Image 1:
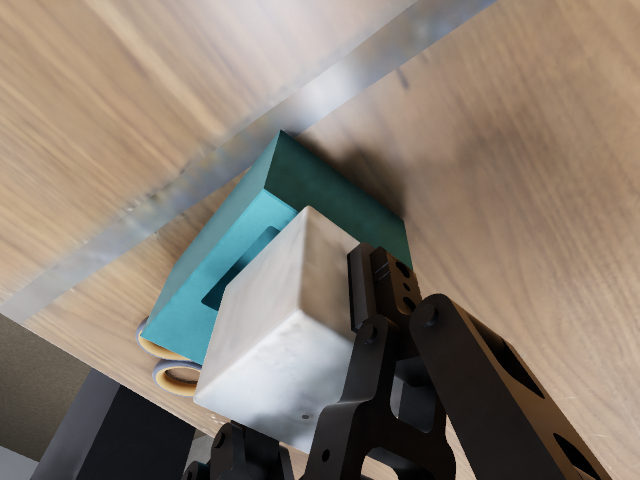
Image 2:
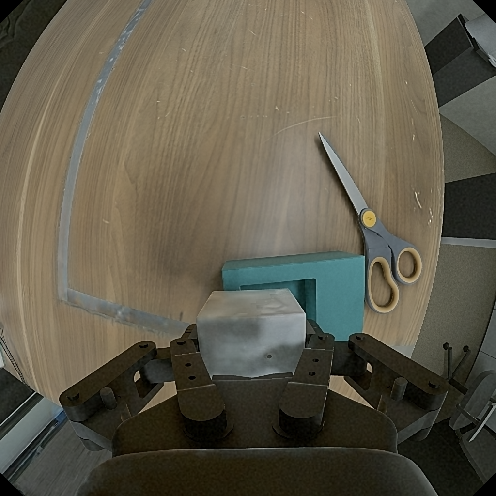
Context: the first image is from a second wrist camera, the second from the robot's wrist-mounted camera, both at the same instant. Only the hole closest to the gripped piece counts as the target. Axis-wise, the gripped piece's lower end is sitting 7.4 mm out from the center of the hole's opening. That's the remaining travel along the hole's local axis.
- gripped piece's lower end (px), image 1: (316, 282)
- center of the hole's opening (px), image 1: (286, 297)
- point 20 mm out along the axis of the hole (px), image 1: (281, 333)
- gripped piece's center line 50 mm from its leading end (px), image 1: (312, 390)
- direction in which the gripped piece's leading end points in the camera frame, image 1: [0.02, -0.59, 0.81]
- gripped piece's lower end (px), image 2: (252, 325)
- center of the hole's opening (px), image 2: (280, 318)
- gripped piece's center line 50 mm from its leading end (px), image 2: (252, 361)
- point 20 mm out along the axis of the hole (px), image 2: (285, 328)
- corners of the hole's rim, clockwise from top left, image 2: (239, 285), (315, 277), (316, 345), (245, 354)
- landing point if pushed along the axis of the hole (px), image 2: (251, 321)
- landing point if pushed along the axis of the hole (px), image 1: (317, 270)
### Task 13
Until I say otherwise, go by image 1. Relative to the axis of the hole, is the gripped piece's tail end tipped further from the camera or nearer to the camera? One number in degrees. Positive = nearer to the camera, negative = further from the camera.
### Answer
+2
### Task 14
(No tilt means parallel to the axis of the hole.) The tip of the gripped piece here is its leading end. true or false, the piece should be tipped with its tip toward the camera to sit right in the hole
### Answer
true
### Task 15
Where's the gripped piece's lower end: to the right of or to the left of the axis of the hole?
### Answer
right
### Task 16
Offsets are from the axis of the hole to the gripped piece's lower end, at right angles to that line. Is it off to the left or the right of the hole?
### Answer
right
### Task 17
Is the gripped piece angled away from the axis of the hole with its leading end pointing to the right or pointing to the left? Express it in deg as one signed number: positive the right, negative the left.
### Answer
-1
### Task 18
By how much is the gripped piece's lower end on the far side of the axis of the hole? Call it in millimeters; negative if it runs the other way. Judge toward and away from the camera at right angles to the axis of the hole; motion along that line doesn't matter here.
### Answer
-18.6
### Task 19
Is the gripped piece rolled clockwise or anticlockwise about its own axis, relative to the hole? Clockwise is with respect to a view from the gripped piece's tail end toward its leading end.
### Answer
clockwise
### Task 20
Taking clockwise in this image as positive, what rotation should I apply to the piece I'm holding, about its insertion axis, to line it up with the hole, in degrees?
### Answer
-2°
